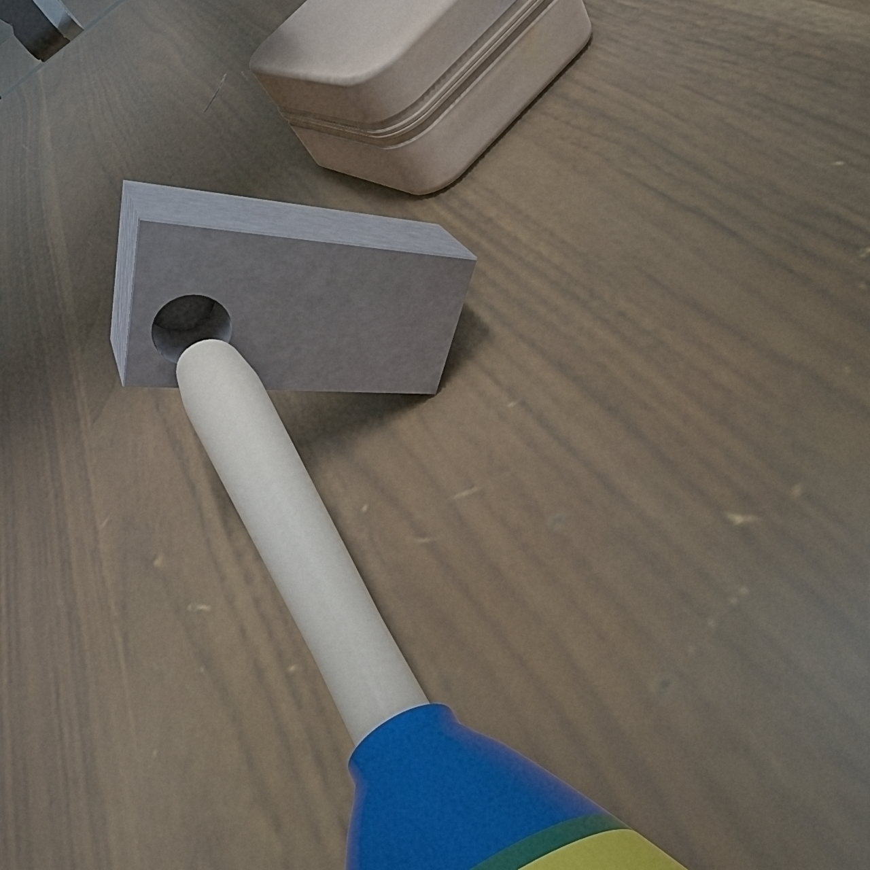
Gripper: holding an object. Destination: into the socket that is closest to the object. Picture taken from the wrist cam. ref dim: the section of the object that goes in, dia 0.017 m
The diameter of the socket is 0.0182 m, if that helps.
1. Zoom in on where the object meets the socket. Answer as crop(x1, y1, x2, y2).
crop(0, 200, 360, 560)
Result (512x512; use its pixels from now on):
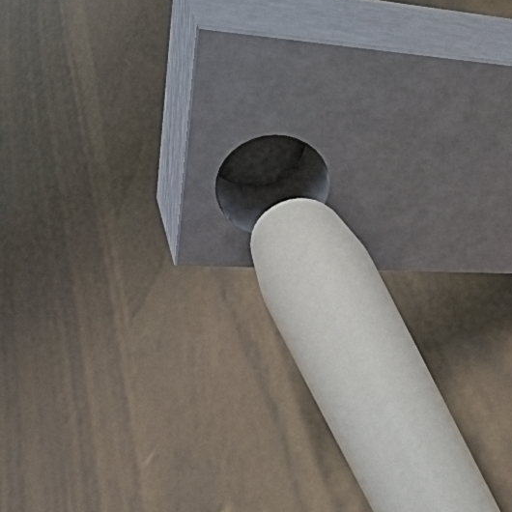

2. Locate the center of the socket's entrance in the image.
(273, 186)

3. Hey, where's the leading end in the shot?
(292, 229)

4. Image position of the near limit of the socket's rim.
(253, 138)

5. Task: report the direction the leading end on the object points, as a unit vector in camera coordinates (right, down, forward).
[-0.46, -0.60, 0.66]

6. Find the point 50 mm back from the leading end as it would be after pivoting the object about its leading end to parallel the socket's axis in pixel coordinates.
(372, 416)

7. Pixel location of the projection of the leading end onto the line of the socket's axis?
(283, 209)

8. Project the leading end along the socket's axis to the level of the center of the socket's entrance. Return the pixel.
(282, 205)

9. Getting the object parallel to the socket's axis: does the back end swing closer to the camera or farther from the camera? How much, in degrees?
Closer, 5°

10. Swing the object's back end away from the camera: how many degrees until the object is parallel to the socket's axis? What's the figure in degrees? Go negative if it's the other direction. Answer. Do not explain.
-5

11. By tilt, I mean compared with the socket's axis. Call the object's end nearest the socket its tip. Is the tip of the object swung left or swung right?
It's swung left.

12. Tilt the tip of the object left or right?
Right

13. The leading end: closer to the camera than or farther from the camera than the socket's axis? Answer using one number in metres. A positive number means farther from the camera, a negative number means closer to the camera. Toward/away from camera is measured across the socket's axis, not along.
0.0038

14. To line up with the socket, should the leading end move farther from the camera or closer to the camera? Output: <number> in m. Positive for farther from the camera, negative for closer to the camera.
-0.0038

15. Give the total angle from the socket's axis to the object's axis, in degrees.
6°
